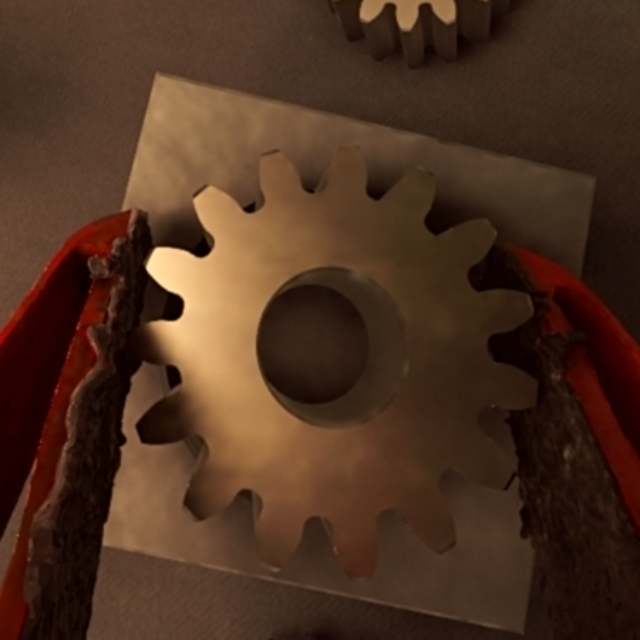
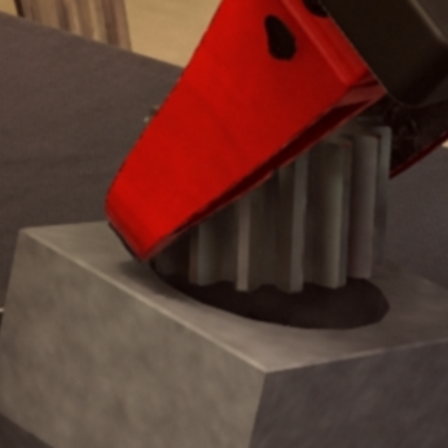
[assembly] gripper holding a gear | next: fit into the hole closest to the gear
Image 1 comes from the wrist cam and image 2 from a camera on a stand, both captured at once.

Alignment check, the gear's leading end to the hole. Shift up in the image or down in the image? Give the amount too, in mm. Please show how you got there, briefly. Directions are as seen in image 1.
Leading end at (311, 343), hole at (316, 348)
Gap along the axis ≈ 4.2 mm
Pushed straight in, it lands at (306, 337)
Its miss has a component of 10.8 px up in the image
Scale that way ≈ 7.52 px/mm
Offset = 10.8 / 7.52 = 1.4 mm
Answer: 1.4 mm down
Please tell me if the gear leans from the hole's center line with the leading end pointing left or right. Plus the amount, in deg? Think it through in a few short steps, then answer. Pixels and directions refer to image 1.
Leading end at (311, 343)
20 mm back along its center line: (328, 344)
If it were straight, that would be at (342, 377)
The difference has a component of 13.0 px left
At about 9.22 px/mm, that's 13.0 / 9.22 = 1.4 mm
Its tail end leans asin(1.4 / 20) = 4° that way, so its leading end points right
Answer: 4° right
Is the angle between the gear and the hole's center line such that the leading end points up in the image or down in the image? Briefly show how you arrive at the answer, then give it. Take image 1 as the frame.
Leading end at (311, 343)
20 mm back along its center line: (328, 344)
If it were straight, that would be at (342, 377)
The difference has a component of 32.2 px up in the image
At about 9.68 px/mm, that's 32.2 / 9.68 = 3.3 mm
Its tail end leans asin(3.3 / 20) = 9° that way, so its leading end points down in the image
Answer: down
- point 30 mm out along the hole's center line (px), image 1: (367, 405)
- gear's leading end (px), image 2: (263, 257)
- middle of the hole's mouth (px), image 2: (269, 280)
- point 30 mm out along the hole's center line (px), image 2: (306, 120)
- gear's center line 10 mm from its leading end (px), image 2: (265, 202)
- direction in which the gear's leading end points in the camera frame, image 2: [-0.06, 0.96, 0.28]
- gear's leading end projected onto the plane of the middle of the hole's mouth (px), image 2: (258, 279)
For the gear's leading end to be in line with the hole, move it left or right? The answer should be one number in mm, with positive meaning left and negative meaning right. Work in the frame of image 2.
-1.9
